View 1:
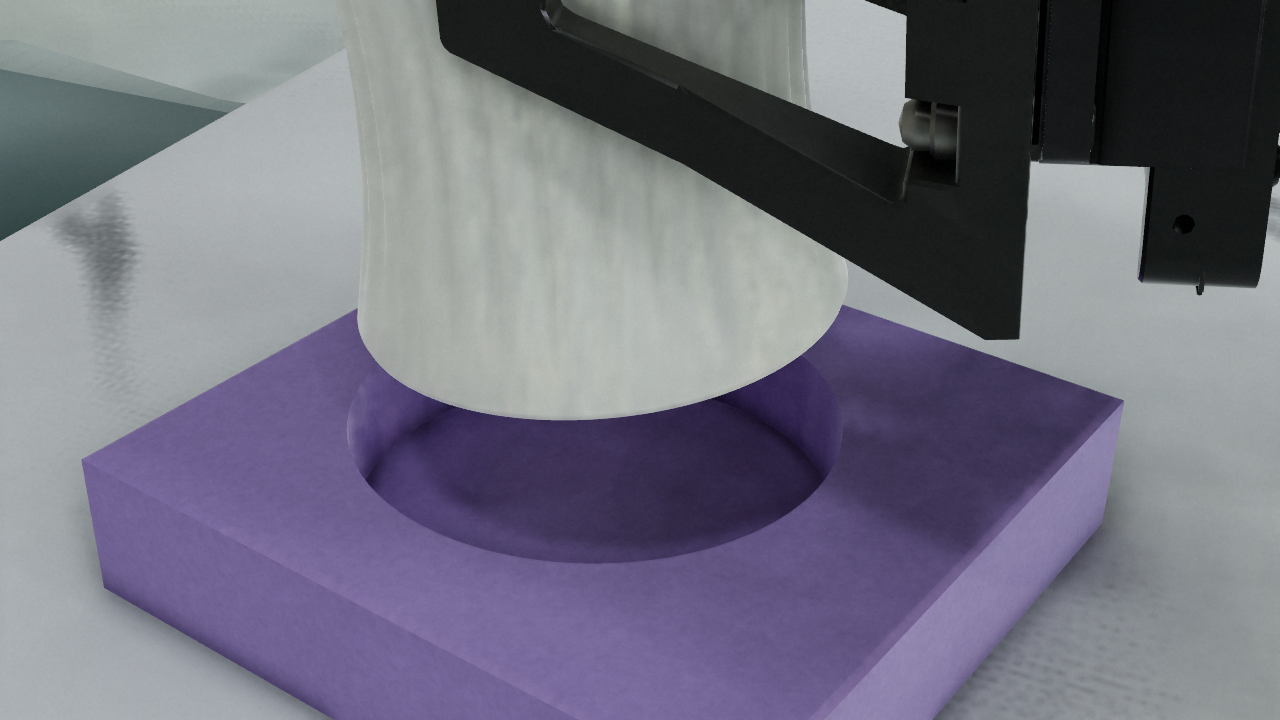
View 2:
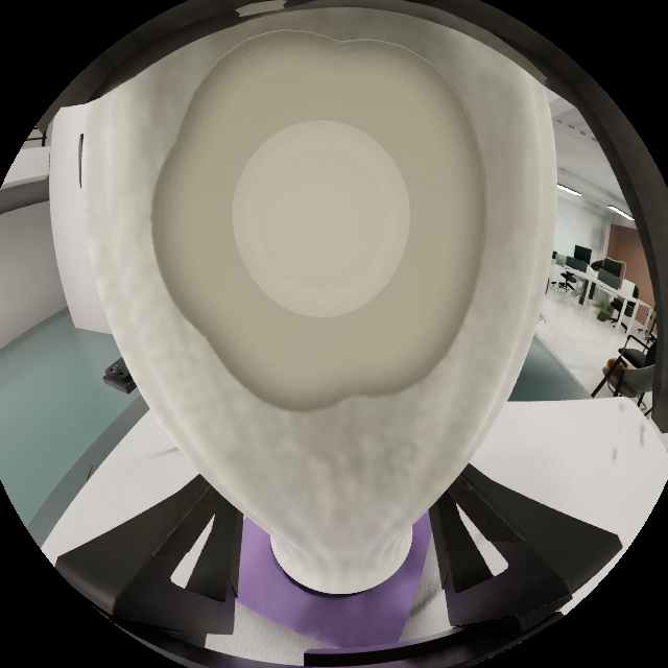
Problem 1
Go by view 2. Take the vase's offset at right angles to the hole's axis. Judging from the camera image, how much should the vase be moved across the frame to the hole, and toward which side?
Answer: 4 mm toward the left

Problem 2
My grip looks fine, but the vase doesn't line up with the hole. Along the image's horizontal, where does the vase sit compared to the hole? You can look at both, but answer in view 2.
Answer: To the right of it.

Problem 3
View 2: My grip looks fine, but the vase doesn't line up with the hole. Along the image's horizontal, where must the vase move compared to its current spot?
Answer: To the left of it.

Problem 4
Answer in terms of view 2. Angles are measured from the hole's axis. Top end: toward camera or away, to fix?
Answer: toward

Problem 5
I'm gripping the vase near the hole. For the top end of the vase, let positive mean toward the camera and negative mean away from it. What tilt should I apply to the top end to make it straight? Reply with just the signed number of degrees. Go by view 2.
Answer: 5
